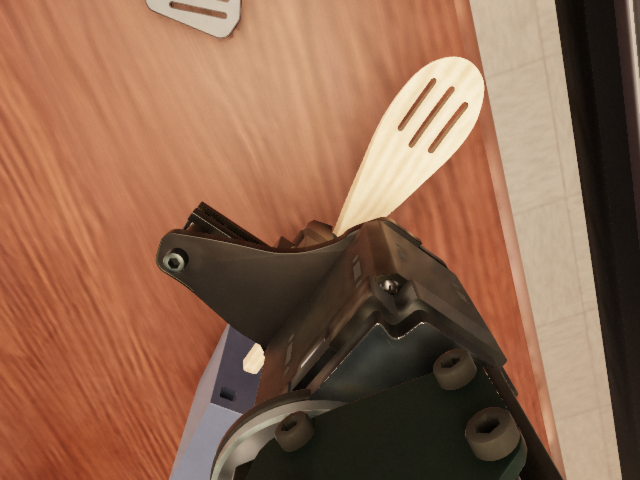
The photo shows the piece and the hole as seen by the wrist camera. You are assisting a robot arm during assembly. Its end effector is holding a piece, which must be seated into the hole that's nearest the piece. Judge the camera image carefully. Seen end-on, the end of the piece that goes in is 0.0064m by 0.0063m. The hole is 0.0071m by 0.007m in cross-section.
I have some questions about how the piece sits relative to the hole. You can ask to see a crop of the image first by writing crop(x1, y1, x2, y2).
crop(180, 340, 280, 440)
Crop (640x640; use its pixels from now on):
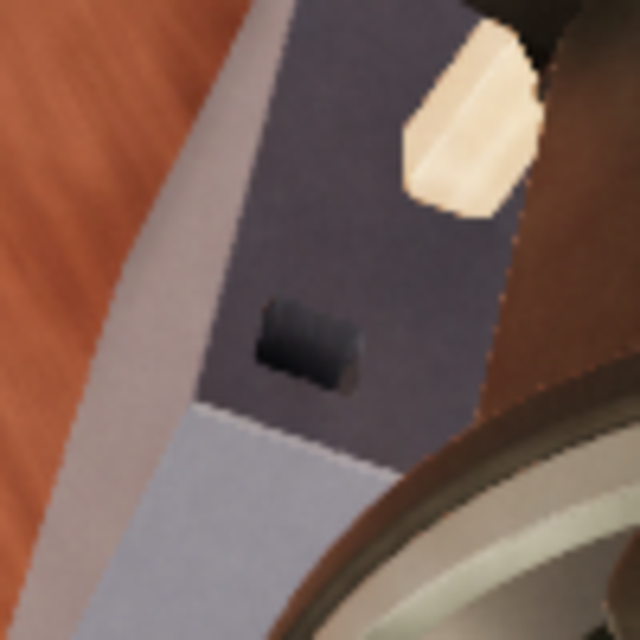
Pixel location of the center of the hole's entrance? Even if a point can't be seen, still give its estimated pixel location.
(310, 345)
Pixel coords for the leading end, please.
(441, 180)
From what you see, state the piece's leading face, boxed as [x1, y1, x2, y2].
[399, 133, 483, 228]
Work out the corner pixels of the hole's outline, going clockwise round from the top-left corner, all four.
(269, 293), (366, 329), (353, 398), (253, 362)
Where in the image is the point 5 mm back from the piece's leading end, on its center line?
(480, 127)
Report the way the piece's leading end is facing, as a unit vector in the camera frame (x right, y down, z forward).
[-0.55, 0.78, 0.30]
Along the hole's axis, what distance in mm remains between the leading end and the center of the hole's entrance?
14 mm
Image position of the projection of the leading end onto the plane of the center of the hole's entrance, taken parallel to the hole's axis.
(360, 337)
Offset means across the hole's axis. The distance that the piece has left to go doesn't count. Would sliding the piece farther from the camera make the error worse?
Yes
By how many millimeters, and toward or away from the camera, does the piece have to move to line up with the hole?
3 mm toward the camera.
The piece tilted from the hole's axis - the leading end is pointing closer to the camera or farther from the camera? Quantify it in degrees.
1.2° farther
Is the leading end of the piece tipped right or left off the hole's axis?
left
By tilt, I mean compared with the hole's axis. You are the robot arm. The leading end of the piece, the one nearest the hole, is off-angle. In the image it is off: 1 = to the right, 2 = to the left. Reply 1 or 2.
2
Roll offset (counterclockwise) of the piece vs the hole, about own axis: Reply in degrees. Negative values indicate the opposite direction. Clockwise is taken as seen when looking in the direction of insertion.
7.6
